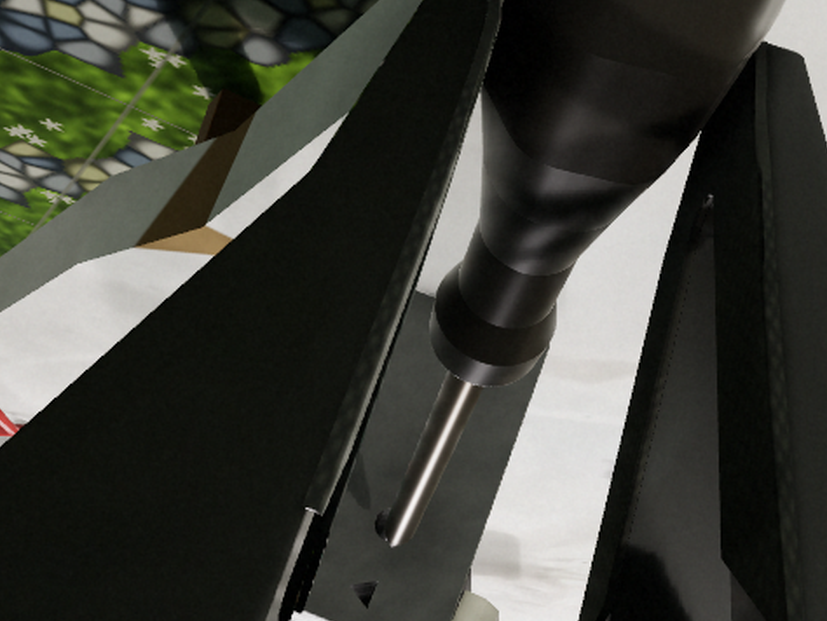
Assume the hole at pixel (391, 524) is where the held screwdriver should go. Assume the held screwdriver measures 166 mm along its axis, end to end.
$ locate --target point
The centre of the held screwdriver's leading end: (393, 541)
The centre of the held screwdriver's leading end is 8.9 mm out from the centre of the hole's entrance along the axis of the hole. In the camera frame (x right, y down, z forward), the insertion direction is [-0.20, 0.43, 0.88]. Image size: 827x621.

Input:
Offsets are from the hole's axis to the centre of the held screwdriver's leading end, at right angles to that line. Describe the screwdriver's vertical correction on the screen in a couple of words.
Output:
Move it up
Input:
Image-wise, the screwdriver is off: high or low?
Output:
Low
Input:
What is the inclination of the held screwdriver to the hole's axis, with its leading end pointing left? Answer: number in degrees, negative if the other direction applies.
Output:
2
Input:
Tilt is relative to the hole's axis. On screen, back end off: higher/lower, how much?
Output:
Higher, 9°
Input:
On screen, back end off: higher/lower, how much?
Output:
Higher, 9°
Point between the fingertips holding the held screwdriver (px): (616, 36)
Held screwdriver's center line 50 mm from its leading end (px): (442, 430)
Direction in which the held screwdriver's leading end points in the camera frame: [-0.24, 0.56, 0.79]
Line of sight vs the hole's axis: 13°
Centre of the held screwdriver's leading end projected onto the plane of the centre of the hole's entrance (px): (389, 550)
